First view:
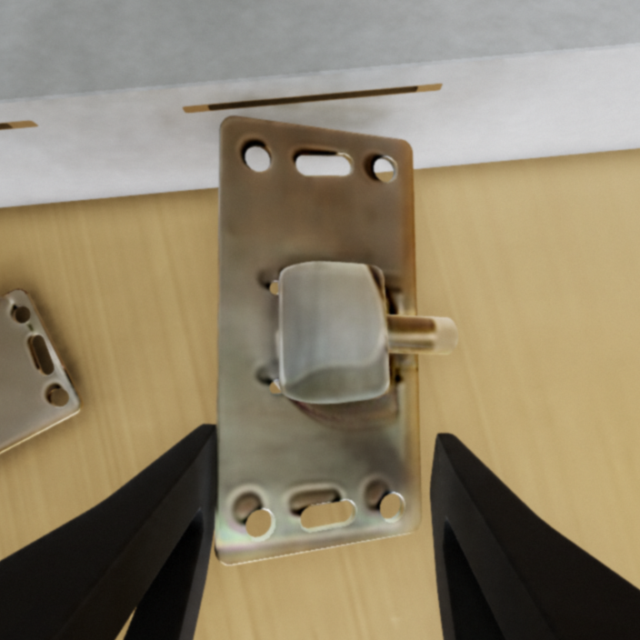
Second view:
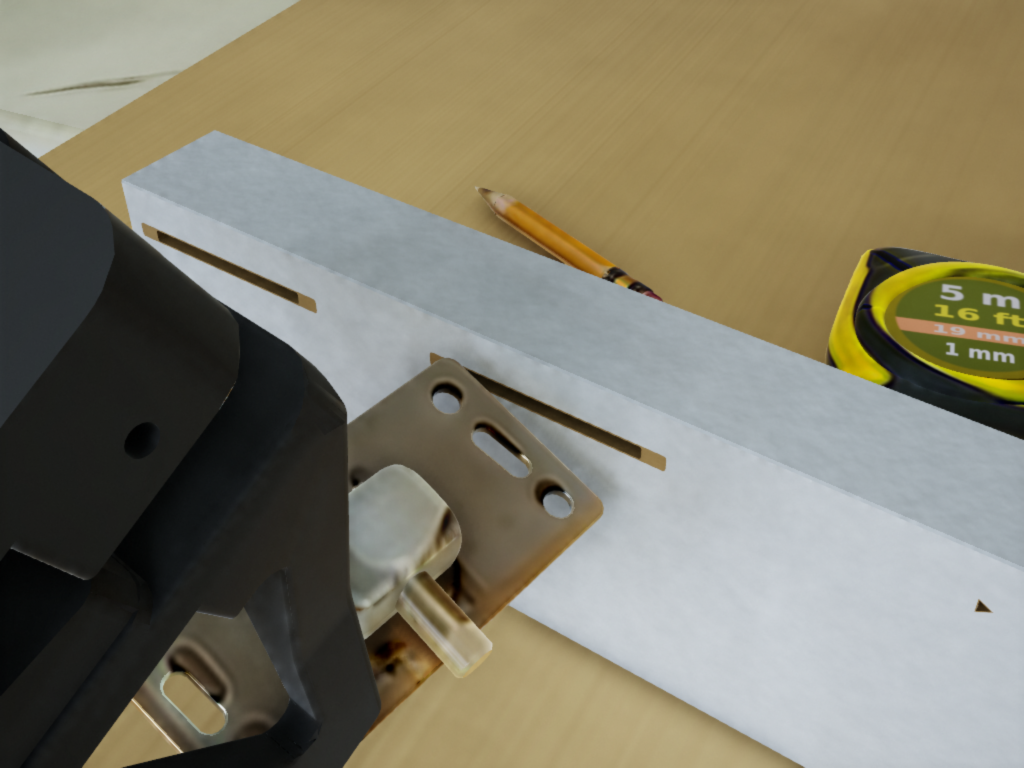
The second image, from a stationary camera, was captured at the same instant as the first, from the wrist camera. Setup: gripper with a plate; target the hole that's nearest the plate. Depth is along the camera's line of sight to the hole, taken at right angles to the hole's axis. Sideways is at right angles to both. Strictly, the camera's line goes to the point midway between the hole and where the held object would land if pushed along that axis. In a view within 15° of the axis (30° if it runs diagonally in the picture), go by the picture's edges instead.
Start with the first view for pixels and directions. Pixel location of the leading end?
(320, 126)

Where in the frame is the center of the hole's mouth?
(313, 98)

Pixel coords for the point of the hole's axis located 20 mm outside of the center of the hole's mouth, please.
(323, 200)

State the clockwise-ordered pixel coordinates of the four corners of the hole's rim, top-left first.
(207, 105), (418, 86), (416, 91), (209, 110)

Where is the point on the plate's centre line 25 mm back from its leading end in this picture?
(322, 257)

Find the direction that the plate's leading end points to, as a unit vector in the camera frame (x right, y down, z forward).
[-0.01, -1.00, 0.09]

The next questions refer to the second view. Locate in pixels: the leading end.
(526, 428)

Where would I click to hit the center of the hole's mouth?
(541, 408)

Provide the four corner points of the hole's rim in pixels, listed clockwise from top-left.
(450, 361), (641, 447), (640, 459), (450, 373)

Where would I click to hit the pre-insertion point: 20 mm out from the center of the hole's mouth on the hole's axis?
(472, 473)

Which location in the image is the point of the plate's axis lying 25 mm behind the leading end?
(425, 511)

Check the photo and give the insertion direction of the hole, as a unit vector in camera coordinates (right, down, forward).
[0.58, -0.52, 0.63]

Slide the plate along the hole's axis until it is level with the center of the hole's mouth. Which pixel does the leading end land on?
(545, 410)

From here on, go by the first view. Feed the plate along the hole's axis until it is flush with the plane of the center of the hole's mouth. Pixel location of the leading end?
(317, 98)

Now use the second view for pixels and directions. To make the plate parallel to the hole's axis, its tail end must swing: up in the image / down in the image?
down

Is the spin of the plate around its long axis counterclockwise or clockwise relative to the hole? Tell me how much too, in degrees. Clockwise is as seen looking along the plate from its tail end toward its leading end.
clockwise, 22 degrees

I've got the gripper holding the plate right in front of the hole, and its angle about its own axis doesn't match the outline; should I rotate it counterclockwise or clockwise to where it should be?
Rotate it 22° counterclockwise.

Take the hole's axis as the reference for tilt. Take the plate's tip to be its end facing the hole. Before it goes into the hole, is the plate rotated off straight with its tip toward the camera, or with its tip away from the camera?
It's rotated with its tip toward the camera.

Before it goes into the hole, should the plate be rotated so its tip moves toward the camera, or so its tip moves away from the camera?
It should be rotated so its tip moves away from the camera.

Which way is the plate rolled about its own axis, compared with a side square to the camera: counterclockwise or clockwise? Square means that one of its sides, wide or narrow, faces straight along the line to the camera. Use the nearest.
counterclockwise

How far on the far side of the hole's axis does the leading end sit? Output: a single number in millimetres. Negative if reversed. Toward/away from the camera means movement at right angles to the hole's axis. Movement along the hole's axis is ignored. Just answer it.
-0.4

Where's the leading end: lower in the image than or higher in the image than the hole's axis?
lower

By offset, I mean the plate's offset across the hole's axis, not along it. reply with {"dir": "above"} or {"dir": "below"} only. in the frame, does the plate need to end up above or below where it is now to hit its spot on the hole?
{"dir": "above"}

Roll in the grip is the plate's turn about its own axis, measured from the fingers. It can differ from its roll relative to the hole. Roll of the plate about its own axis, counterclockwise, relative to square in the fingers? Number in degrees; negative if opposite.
-23

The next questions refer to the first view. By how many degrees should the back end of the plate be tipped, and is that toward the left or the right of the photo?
5°, toward the right.

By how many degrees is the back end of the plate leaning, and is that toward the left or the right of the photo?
5°, toward the left.
